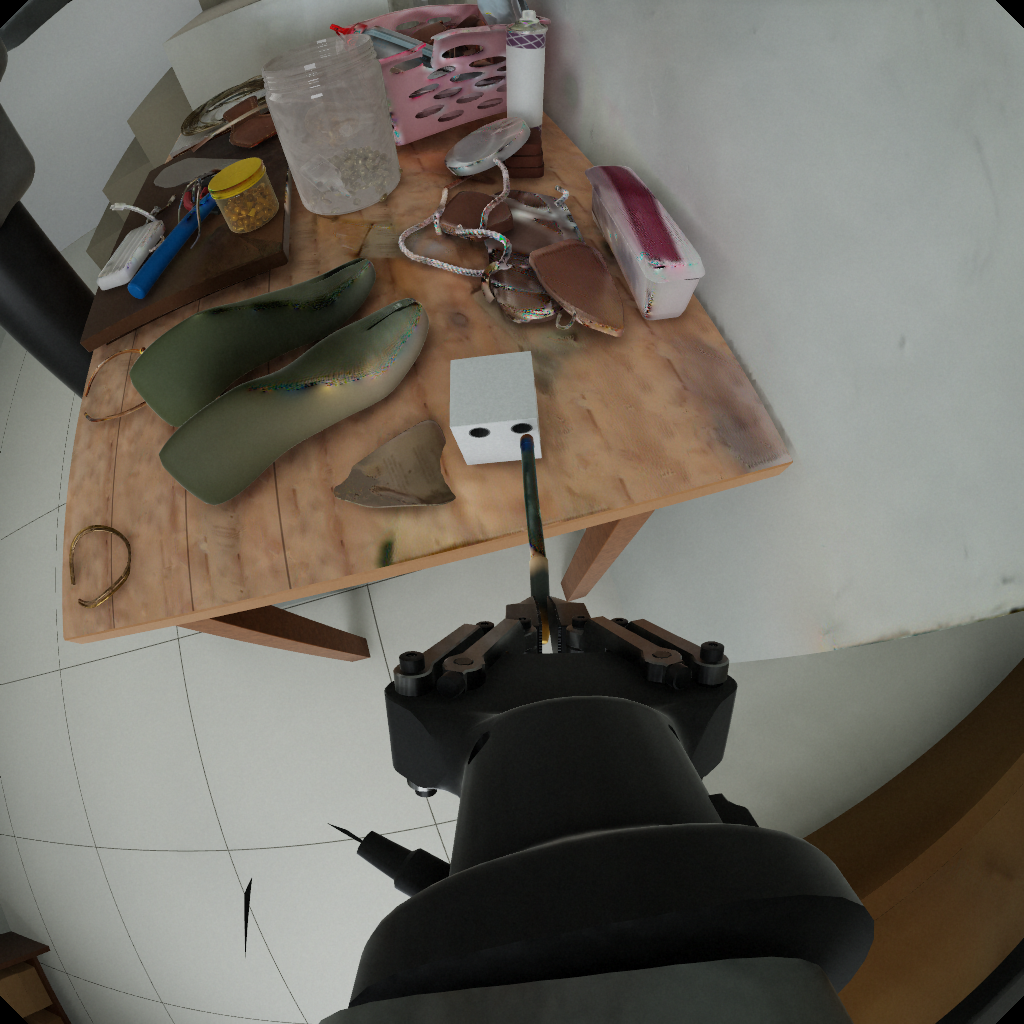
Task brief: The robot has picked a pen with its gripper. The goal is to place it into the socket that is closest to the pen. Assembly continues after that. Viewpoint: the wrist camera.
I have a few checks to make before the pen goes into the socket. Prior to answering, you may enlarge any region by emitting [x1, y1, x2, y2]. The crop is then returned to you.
[490, 400, 590, 500]
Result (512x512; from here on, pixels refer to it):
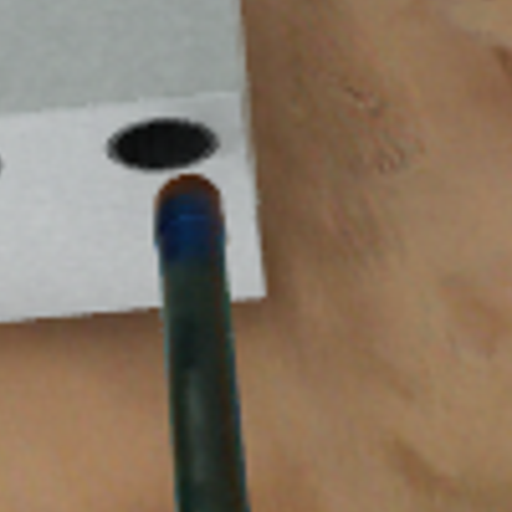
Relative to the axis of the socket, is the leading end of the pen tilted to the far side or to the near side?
far side
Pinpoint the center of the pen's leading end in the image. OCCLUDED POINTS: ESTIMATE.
x=187, y=190
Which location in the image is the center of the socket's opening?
x=161, y=145
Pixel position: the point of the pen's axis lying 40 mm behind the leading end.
x=207, y=437
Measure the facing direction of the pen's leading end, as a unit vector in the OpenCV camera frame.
[-0.04, -0.79, 0.62]
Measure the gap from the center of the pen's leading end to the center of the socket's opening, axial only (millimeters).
7.6 mm
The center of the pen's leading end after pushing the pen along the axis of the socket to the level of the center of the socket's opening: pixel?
x=183, y=137
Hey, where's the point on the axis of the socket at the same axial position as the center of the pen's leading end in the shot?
x=165, y=199
